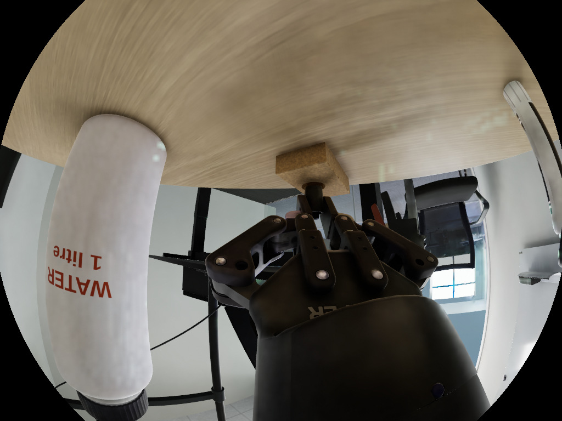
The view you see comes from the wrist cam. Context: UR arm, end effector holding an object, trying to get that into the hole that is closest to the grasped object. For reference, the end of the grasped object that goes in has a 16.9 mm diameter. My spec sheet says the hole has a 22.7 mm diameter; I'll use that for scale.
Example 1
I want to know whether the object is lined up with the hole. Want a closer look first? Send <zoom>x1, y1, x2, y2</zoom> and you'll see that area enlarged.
<zoom>250, 140, 350, 240</zoom>
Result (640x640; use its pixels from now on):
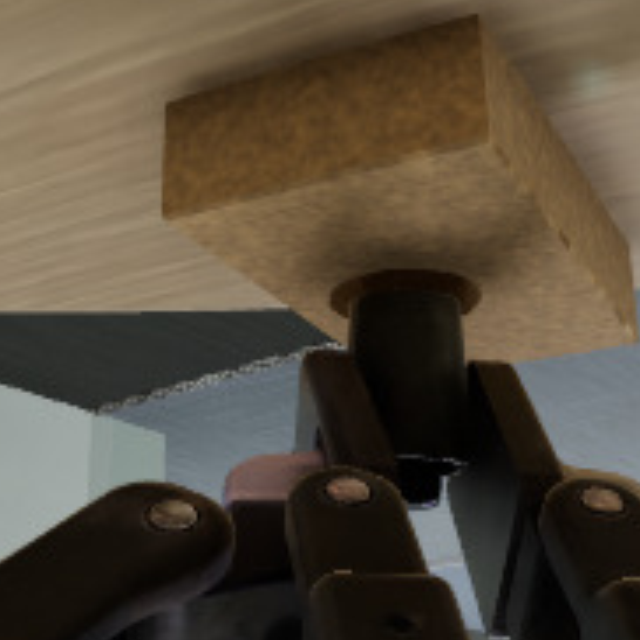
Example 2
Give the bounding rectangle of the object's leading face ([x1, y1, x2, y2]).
[349, 287, 461, 320]
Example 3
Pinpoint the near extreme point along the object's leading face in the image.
x=404, y=287
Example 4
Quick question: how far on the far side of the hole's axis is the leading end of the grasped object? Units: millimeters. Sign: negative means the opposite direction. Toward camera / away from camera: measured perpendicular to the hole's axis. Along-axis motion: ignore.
-10.3
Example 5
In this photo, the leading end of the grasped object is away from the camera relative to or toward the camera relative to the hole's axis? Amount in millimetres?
10.3 mm toward
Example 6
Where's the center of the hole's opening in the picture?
x=404, y=299
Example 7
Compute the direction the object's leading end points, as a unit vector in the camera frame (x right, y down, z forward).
[0.04, -0.98, 0.18]
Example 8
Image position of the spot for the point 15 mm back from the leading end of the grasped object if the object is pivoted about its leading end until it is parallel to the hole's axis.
x=409, y=406
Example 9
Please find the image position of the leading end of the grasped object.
x=405, y=304
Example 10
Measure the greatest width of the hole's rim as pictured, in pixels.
153
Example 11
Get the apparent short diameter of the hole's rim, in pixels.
58
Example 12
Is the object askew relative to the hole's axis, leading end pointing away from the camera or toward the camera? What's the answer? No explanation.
Toward
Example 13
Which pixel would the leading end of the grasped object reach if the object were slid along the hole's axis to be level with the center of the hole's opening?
x=404, y=271
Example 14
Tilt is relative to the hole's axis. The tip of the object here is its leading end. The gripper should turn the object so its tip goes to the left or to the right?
So the tip goes to the left.
